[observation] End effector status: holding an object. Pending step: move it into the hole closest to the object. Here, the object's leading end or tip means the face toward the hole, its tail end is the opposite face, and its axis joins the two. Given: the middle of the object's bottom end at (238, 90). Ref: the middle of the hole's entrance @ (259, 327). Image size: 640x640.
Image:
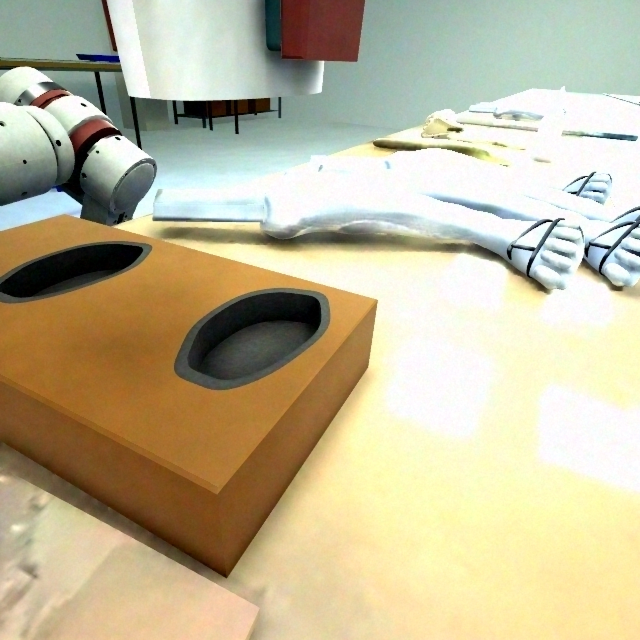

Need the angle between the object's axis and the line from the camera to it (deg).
86

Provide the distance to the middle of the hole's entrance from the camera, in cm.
12.0 cm

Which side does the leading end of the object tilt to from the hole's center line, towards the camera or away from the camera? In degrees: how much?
1 deg away

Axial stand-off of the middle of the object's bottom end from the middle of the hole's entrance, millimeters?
59.2 mm

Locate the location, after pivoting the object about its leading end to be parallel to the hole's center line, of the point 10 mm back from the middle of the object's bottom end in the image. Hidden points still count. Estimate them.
(235, 29)

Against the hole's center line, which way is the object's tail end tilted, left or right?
Left

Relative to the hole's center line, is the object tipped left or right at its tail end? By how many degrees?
2 deg left

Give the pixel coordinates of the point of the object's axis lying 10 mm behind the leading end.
(234, 29)

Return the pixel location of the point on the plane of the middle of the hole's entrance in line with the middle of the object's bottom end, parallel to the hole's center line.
(248, 339)

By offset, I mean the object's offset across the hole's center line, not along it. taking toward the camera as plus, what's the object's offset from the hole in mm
+6.1 mm

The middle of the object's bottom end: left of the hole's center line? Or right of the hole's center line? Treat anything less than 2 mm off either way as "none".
Left

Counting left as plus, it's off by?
3.3 mm
